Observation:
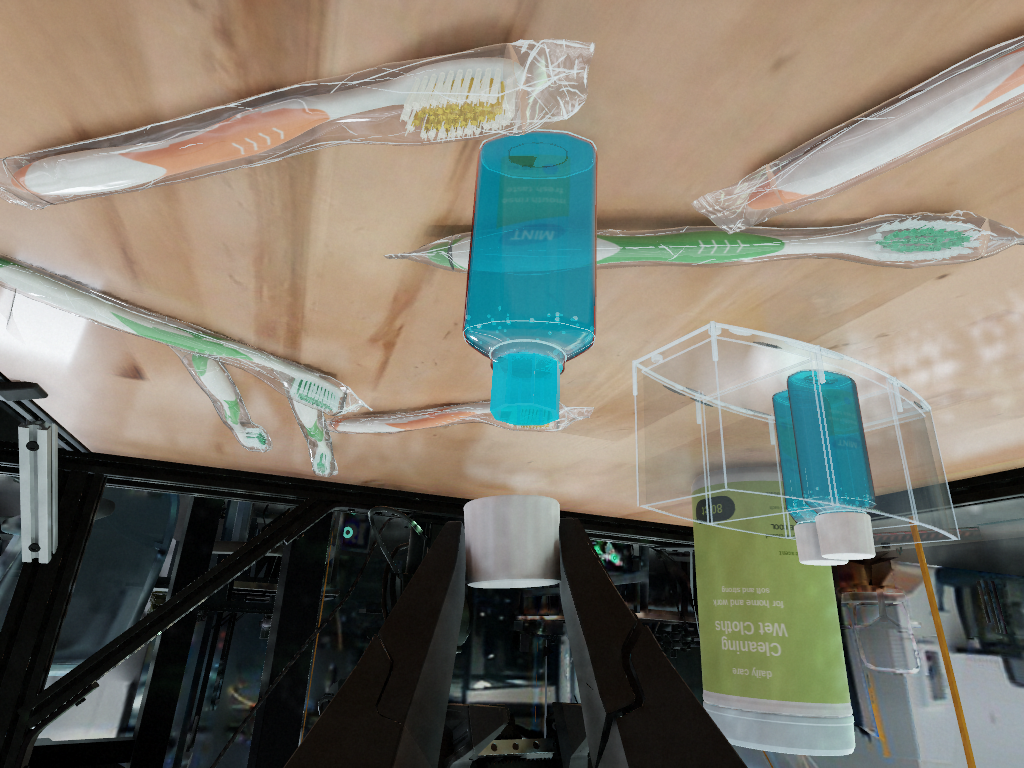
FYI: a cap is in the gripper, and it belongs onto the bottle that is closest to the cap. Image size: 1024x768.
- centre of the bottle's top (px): (524, 415)
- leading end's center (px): (511, 504)
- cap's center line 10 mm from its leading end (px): (513, 547)
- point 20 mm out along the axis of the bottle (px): (520, 492)
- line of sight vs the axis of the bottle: 71°
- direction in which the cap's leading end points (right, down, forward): [-0.04, -0.92, 0.39]
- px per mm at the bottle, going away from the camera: 1.3
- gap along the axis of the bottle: 23.0 mm
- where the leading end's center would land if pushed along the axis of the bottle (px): (516, 415)
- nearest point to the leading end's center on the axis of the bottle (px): (520, 505)
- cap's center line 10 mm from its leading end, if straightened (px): (509, 547)
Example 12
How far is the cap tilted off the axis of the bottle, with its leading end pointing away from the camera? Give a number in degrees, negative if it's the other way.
1
